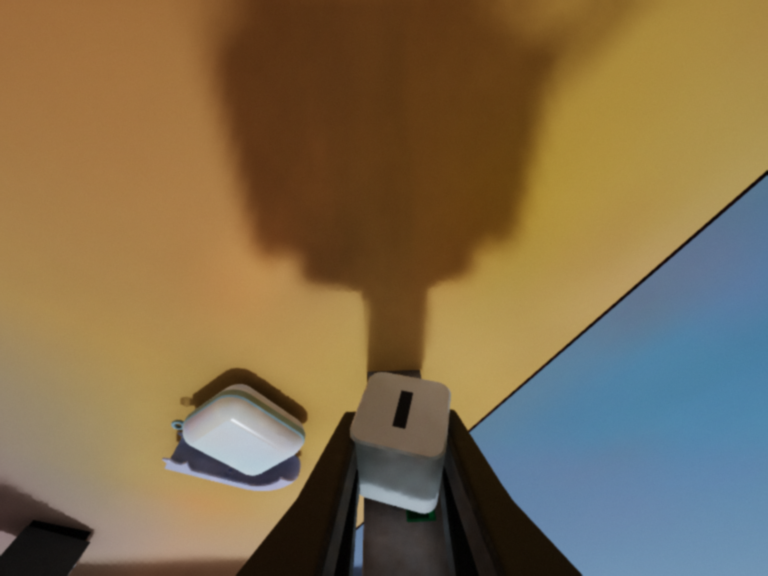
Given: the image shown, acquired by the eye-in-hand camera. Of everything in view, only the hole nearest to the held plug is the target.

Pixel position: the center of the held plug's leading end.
[399, 489]

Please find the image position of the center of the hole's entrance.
[418, 491]

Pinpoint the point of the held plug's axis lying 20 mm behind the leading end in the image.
[401, 457]

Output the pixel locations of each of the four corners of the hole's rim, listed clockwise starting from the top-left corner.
[403, 468], [426, 467], [434, 518], [408, 519]

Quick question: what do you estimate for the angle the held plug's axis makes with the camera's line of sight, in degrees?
26

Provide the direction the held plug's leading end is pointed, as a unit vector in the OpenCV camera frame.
[0.00, 0.86, 0.51]

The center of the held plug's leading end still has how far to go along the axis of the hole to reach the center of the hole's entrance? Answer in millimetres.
1.0 mm

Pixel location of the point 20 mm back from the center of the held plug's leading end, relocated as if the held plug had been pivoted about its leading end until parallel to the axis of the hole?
[401, 456]

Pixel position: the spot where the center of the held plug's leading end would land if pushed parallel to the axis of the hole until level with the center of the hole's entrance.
[399, 490]

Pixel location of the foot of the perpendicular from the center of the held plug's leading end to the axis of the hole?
[418, 490]

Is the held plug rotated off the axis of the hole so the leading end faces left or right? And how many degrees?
0 degrees

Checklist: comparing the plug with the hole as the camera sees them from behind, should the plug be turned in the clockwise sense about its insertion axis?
No

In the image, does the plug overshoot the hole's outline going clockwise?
Yes.

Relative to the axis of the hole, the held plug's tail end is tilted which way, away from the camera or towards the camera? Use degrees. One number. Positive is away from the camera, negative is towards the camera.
-1

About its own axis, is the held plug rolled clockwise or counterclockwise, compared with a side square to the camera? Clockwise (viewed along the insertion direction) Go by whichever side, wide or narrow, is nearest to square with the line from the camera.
Clockwise

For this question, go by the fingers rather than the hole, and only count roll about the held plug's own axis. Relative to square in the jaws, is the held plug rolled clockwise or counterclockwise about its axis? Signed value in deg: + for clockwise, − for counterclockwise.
14
